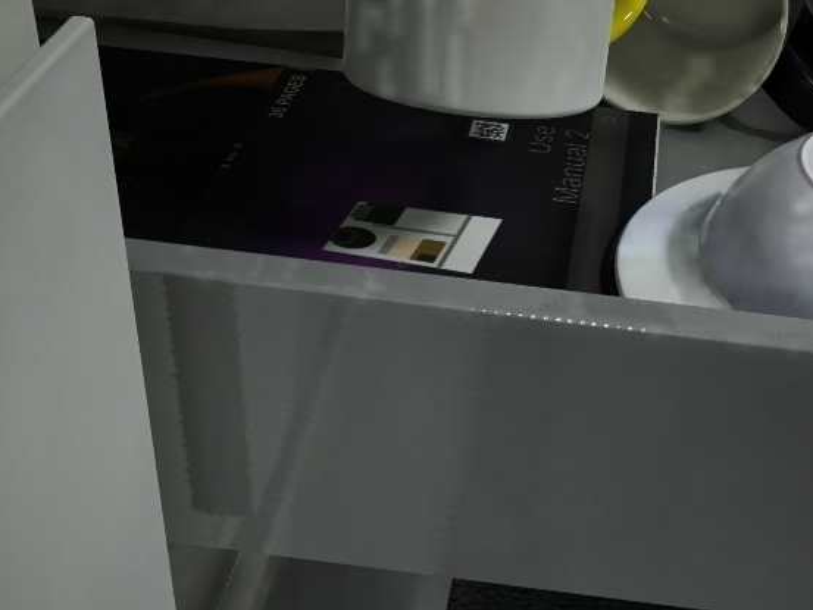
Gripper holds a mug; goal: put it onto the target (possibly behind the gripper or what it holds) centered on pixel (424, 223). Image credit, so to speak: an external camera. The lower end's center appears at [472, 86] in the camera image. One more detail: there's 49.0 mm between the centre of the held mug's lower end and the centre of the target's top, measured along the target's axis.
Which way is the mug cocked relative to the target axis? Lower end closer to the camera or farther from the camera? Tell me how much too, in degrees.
closer, 12.1°
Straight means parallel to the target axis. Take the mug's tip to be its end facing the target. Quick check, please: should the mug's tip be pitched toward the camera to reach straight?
No
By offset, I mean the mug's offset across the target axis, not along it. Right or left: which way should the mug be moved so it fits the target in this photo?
left
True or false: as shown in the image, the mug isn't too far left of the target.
True
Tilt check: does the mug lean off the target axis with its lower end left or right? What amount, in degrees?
left, 2.5°
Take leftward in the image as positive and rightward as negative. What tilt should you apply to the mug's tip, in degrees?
-2.5°
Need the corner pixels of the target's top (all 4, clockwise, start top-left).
[283, 67], [661, 113], [638, 458], [78, 383]
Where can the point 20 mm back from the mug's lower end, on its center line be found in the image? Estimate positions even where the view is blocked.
[479, 19]
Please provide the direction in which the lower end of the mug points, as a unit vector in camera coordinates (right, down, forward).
[-0.11, 0.88, 0.46]
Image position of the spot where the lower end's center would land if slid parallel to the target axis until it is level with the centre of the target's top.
[465, 224]
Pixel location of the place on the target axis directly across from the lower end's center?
[428, 84]
